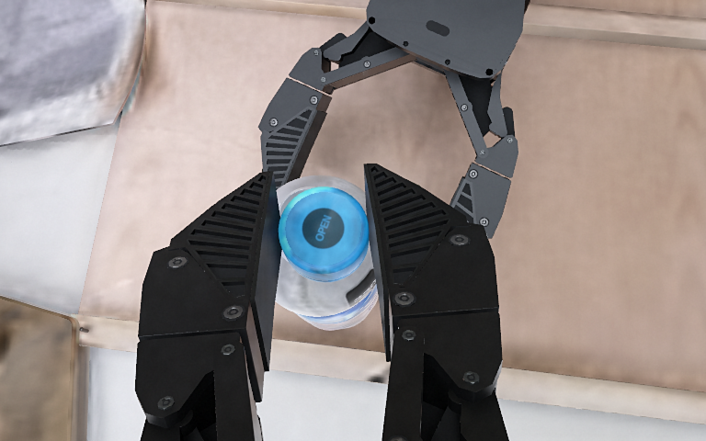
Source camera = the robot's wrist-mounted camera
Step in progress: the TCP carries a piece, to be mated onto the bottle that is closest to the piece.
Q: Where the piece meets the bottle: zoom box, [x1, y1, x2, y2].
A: [220, 110, 440, 330]
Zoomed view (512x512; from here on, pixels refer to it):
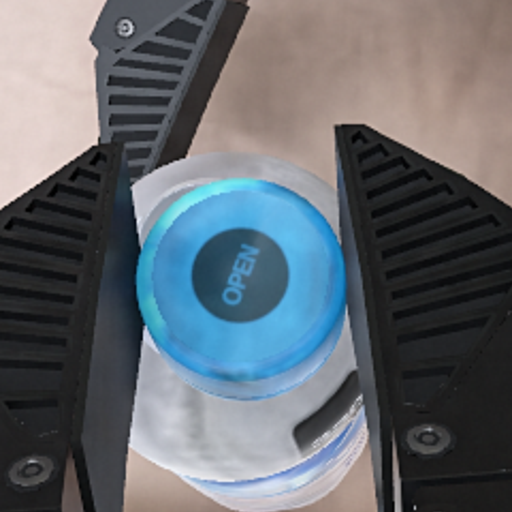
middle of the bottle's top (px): (207, 251)
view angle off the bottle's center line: 15°
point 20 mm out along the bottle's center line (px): (195, 218)
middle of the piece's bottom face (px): (246, 302)

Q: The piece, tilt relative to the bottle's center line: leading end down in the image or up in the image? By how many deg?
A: 1° down
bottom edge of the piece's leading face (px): (245, 402)
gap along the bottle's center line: 5 mm
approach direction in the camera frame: [0.01, 0.24, 0.97]

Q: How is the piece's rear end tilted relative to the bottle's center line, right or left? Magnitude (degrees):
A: 0°
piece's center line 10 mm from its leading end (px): (243, 286)
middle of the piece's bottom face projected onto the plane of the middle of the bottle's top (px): (248, 309)

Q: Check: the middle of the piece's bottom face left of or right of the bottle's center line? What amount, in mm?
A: 7 mm right

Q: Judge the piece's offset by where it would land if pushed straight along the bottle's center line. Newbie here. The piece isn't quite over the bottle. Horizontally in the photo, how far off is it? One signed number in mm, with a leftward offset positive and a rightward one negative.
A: -7 mm

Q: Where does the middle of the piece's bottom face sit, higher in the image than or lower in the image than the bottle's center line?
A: lower
